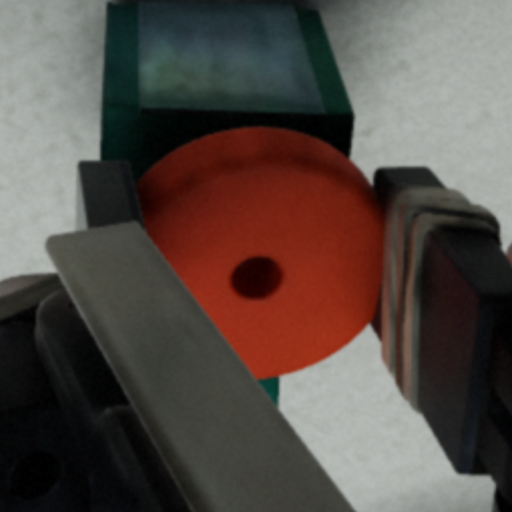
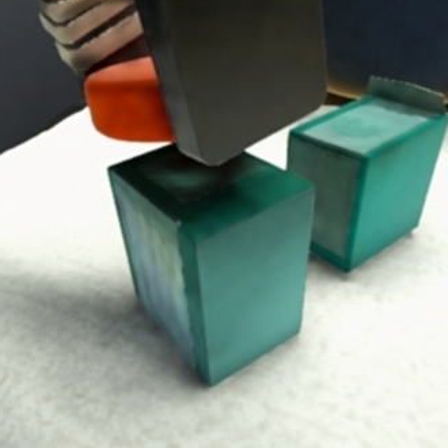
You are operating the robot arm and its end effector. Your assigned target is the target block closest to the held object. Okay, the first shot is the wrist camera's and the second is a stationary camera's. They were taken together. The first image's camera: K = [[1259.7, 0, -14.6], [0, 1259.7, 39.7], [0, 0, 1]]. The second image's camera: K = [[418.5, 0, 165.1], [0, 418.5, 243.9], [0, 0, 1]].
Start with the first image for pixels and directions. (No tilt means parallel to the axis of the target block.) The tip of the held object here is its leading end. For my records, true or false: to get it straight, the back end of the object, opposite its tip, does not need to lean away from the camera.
True
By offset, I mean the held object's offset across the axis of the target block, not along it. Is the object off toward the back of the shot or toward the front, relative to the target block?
Toward the back
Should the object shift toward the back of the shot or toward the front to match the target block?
Toward the front
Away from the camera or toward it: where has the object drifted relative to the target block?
Away from it
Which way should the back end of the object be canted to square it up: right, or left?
It should be canted left.
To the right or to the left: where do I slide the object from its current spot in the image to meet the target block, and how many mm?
To the left, 2.0 mm
